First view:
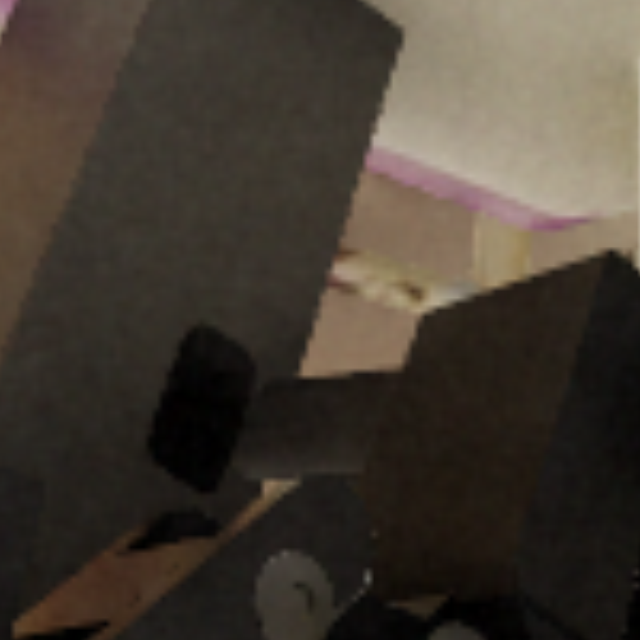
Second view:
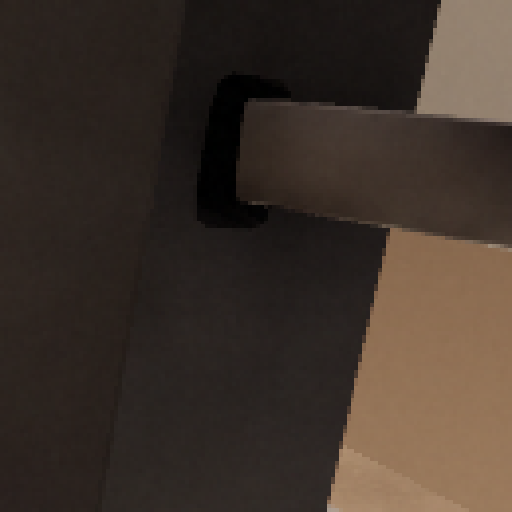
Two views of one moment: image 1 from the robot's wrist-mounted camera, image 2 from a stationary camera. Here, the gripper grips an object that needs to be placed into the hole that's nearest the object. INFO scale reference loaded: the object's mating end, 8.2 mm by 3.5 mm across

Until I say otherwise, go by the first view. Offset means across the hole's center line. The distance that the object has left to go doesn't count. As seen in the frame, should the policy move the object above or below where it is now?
Above

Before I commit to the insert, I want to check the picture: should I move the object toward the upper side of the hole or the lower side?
Move it toward the upper side in the picture.

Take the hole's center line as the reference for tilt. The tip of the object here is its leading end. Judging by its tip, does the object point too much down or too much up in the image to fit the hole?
up

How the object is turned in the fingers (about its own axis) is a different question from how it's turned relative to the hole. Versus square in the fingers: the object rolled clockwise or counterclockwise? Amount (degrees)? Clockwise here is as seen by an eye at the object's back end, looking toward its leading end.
3° counterclockwise

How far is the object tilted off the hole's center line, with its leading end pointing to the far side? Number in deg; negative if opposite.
9

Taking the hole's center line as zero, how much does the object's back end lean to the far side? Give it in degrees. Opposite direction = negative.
-9

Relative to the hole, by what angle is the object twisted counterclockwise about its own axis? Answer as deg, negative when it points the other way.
-2

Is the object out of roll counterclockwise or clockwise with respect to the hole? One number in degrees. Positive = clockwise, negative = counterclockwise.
2

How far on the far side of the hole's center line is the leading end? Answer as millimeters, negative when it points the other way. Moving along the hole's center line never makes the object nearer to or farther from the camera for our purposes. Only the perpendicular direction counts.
1.6

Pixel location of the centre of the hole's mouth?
(203, 406)

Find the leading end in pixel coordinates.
(258, 429)

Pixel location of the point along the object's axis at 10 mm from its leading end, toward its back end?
(319, 428)

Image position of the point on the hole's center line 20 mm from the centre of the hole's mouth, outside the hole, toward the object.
(354, 374)

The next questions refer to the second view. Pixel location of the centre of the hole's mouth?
(243, 153)

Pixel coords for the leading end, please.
(251, 150)

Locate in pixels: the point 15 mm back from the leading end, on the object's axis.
(389, 170)

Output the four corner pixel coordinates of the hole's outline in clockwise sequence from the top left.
(216, 69), (296, 82), (267, 231), (189, 226)

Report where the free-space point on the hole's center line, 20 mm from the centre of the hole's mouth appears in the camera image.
(399, 219)

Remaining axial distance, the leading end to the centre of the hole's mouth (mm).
4.7 mm

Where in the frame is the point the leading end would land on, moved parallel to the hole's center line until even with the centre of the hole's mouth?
(217, 136)

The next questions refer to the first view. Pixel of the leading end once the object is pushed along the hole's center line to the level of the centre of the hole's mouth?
(225, 435)
